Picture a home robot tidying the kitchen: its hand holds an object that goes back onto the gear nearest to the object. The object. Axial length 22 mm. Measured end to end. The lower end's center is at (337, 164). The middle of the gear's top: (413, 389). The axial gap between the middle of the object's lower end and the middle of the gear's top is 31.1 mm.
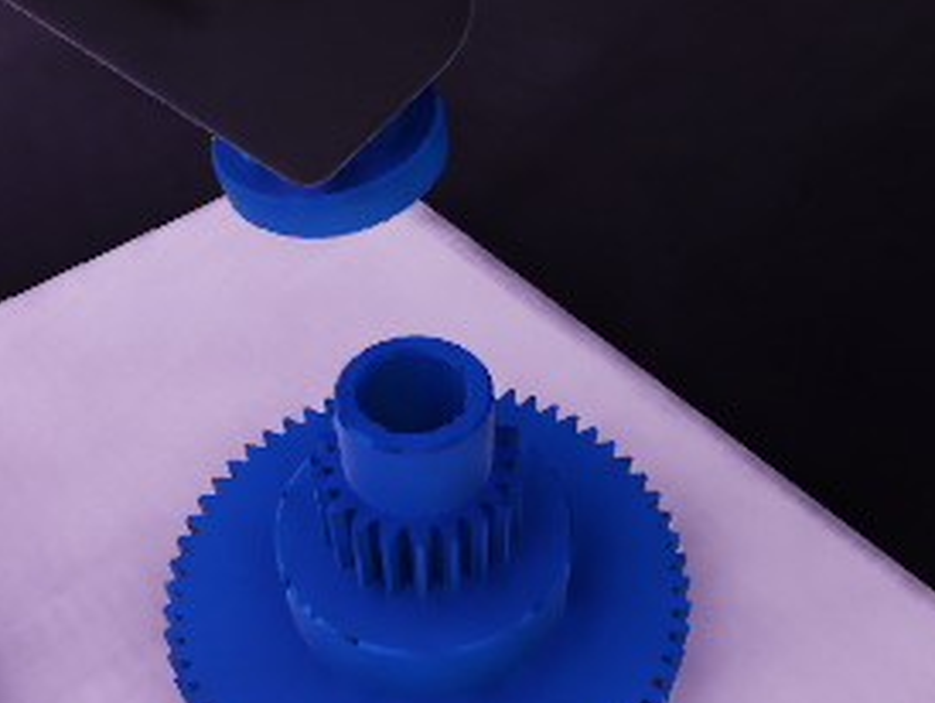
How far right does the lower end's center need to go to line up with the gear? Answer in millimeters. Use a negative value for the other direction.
+4

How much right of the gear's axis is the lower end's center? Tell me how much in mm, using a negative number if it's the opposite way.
-4

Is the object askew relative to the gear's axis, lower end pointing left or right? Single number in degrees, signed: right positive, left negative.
+8

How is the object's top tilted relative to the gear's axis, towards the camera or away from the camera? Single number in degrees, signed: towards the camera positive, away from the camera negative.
+2

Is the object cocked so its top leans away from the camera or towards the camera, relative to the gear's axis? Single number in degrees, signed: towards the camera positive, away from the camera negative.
+2

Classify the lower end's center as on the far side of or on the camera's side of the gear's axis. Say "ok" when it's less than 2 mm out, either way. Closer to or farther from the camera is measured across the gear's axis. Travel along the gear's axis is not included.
Camera's side

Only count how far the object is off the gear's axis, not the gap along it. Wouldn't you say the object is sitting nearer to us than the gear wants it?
Yes

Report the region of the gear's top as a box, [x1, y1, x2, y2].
[331, 332, 494, 451]

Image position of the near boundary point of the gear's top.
(420, 452)

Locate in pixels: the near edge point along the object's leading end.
(342, 241)

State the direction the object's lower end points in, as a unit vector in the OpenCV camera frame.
[0.13, 0.56, 0.82]

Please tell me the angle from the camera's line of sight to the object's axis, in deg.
54

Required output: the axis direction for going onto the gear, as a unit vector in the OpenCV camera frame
[0.00, 0.60, 0.80]

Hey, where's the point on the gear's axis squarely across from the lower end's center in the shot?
(392, 85)

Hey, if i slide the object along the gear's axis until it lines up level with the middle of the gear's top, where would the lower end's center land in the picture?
(374, 464)
